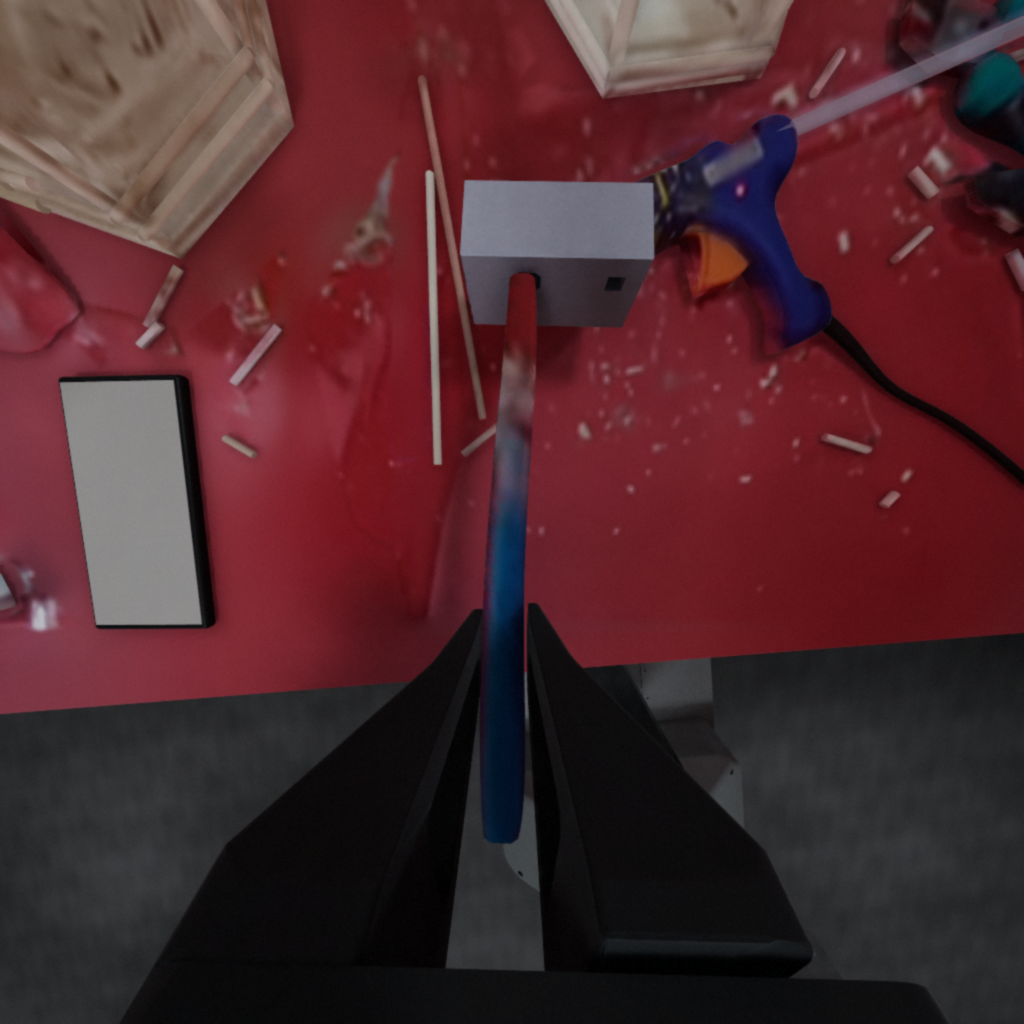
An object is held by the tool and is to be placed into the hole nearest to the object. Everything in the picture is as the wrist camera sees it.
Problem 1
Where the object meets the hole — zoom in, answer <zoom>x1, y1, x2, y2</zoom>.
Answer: <zoom>410, 180, 600, 370</zoom>
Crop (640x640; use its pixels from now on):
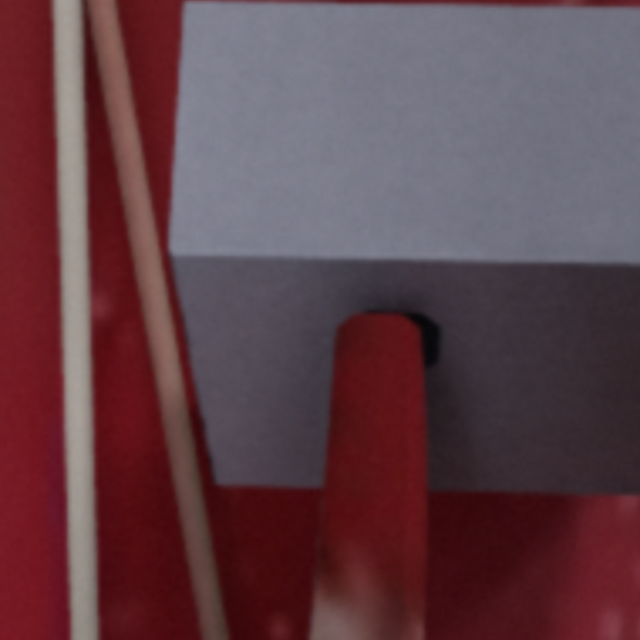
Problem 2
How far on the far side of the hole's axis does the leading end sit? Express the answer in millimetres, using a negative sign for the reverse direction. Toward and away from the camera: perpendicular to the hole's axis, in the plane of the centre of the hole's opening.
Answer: -7
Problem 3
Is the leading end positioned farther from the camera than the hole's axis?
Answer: no
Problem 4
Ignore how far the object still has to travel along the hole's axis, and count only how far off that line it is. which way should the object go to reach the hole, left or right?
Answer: right
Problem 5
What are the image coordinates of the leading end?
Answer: x=378, y=342
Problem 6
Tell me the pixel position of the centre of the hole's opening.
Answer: x=393, y=344
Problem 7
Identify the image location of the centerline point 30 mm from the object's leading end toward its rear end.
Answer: x=367, y=595
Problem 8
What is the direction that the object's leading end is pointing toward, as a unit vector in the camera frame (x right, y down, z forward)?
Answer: [0.04, -0.99, 0.13]
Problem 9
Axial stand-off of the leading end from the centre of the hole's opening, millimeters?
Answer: 6 mm
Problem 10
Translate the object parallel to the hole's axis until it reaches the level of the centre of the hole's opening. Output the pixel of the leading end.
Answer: x=379, y=295
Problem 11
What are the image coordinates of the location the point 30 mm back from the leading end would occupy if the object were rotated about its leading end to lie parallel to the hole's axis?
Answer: x=368, y=596
